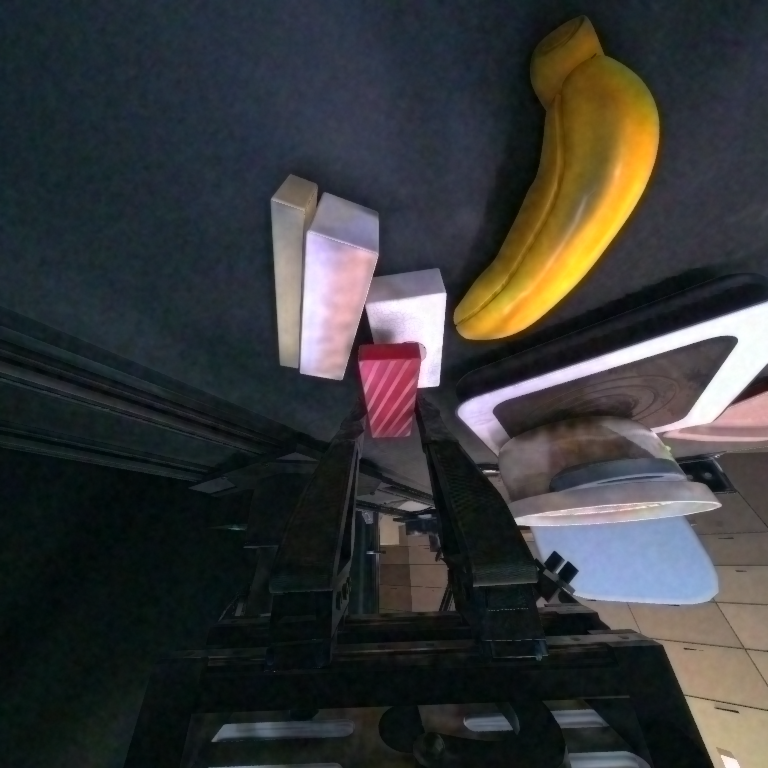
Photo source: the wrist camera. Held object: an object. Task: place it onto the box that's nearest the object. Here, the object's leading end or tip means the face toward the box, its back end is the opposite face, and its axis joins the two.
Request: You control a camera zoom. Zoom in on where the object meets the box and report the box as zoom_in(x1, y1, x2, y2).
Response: zoom_in(360, 290, 500, 430)
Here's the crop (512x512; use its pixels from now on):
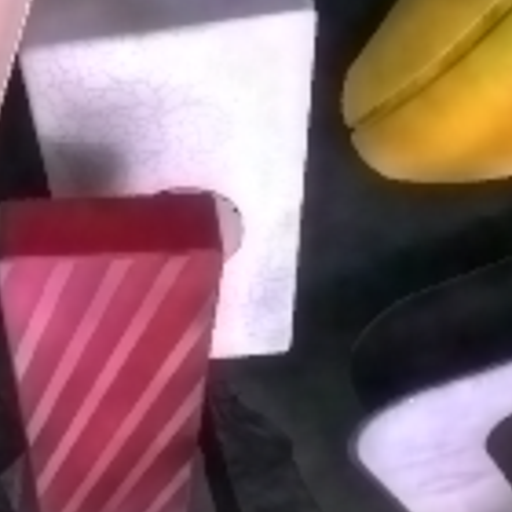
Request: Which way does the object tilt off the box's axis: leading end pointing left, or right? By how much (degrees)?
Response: left, 1 degree
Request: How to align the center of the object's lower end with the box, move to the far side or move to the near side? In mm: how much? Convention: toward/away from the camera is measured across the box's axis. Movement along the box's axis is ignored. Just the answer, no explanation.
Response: near side, 9.9 mm
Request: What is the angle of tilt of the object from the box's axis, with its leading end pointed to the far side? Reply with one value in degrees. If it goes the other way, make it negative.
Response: -1
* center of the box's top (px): (180, 238)
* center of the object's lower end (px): (109, 377)
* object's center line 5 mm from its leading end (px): (110, 406)
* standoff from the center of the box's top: 17.6 mm
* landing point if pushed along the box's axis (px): (106, 286)
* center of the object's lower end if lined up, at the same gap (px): (190, 332)
